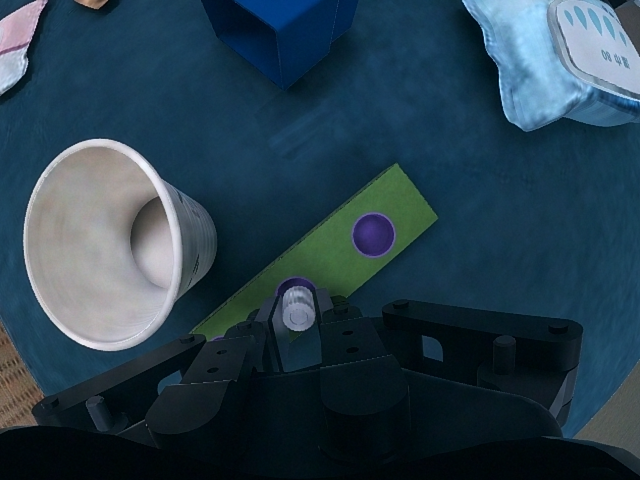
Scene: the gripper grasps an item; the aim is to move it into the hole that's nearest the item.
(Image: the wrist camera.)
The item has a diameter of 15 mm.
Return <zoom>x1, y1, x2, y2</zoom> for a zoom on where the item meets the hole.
<zoom>250, 260, 350, 360</zoom>
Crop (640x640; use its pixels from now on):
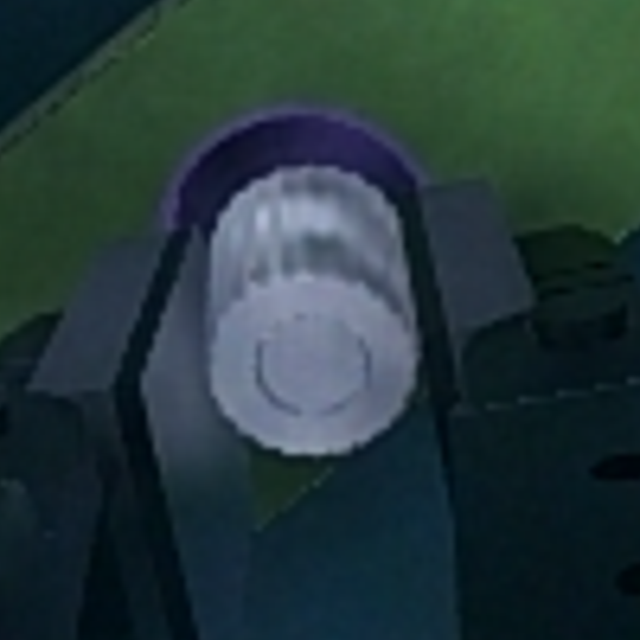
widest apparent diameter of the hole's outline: 270 px
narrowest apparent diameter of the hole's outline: 259 px
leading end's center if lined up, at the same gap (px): (300, 254)

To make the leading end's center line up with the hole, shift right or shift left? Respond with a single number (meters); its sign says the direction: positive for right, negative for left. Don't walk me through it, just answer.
-0.0008
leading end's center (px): (311, 257)
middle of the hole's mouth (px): (300, 248)

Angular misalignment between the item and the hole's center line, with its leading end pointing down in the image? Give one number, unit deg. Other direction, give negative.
-10

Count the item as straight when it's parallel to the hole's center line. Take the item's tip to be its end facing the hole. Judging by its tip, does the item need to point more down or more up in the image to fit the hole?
down
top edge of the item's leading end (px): (310, 162)
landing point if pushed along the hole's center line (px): (311, 251)

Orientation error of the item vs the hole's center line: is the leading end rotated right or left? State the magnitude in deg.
0°
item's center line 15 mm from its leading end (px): (311, 348)

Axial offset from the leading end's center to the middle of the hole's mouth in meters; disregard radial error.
Hard to tell when looking along the axis: probably 0.0000 to 0.0080 m. A side view would settle it.
